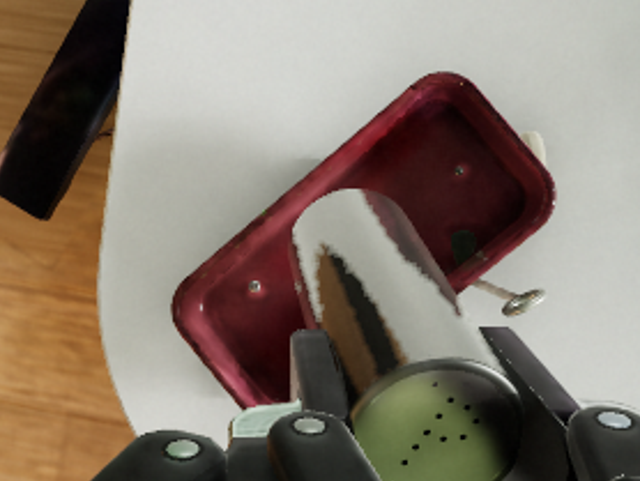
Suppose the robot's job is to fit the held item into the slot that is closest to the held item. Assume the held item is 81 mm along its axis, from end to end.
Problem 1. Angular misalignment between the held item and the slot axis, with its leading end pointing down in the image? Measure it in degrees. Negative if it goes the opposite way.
-23.7

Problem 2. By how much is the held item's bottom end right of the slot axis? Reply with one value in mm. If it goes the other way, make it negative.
-1

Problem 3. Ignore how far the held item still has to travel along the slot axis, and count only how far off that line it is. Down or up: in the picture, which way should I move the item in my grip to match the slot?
down

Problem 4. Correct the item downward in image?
Yes

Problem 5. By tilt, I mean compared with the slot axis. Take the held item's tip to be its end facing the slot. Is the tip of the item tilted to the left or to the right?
The tip is tilted to the left.

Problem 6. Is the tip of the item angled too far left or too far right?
Too far left

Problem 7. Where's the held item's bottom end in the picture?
(350, 247)

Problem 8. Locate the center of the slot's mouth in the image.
(356, 254)

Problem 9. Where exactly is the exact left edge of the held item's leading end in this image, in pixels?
(287, 252)

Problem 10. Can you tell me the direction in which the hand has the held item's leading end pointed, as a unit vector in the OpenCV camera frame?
[-0.05, -0.44, 0.90]

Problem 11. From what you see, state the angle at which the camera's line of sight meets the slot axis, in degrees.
0.7°

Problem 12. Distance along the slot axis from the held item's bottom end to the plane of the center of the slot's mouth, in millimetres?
Unclear when looking along the axis: about 2 to 26 mm. A side view would settle it.

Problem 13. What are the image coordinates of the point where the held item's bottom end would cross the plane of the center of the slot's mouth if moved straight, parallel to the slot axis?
(351, 247)

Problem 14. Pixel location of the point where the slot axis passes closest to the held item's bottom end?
(356, 254)

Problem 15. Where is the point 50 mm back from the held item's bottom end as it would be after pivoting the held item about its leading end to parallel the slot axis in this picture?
(345, 244)
